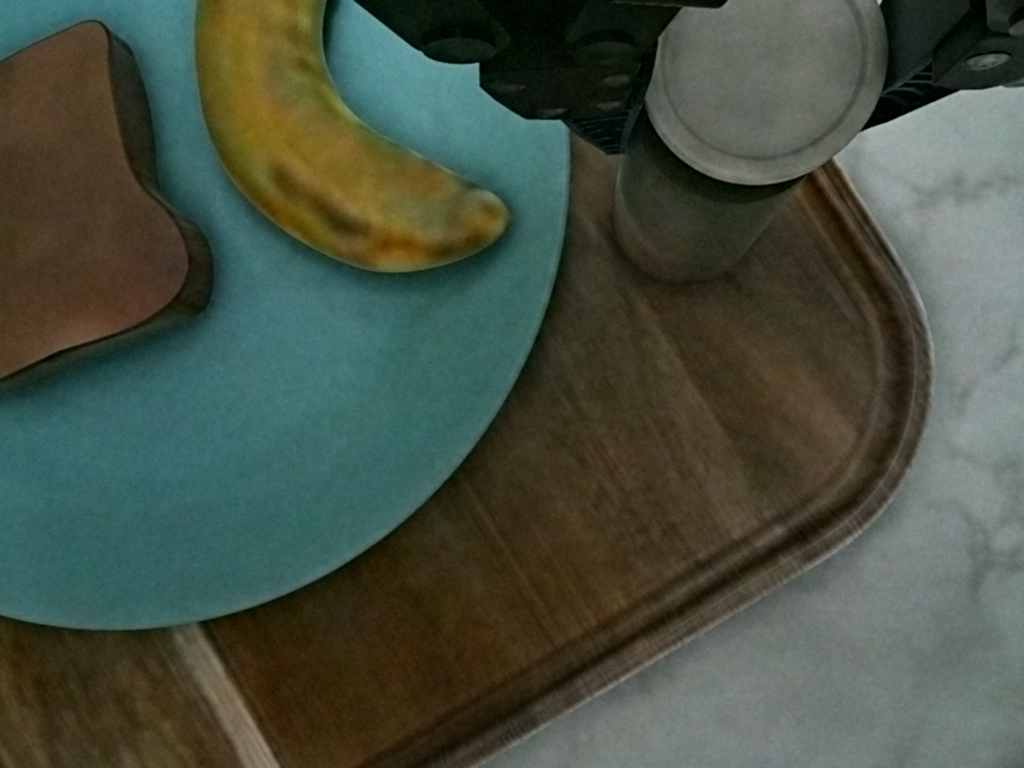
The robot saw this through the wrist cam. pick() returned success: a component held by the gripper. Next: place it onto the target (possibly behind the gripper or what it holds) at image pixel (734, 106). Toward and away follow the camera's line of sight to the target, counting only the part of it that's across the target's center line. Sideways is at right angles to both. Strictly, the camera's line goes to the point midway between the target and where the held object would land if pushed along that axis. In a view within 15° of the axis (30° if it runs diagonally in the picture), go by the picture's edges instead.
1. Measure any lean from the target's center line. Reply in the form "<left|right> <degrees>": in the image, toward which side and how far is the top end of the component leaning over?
right 2
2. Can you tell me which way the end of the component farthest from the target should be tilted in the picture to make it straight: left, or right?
Left
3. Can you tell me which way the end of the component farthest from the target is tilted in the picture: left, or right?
Right
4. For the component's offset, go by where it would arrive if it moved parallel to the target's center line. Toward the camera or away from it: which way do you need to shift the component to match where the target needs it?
Toward
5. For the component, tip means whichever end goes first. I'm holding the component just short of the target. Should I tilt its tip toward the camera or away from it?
Toward the camera.
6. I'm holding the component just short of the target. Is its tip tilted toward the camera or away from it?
Away from the camera.
